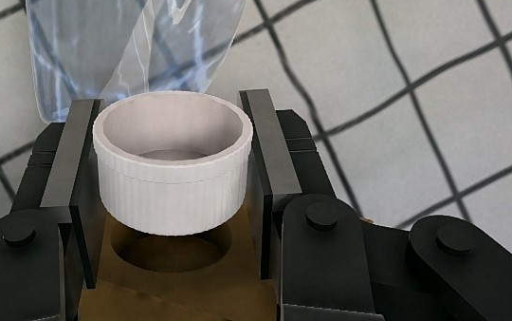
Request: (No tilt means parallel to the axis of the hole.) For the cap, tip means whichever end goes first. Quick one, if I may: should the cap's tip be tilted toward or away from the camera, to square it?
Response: Toward

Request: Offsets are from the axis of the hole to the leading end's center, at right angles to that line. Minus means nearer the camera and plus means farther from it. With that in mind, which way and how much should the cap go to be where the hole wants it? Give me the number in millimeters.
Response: +19.2 mm

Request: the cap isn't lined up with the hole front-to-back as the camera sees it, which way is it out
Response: forward, toward the camera

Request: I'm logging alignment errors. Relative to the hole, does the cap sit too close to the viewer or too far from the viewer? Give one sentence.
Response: It sits too close to the viewer.
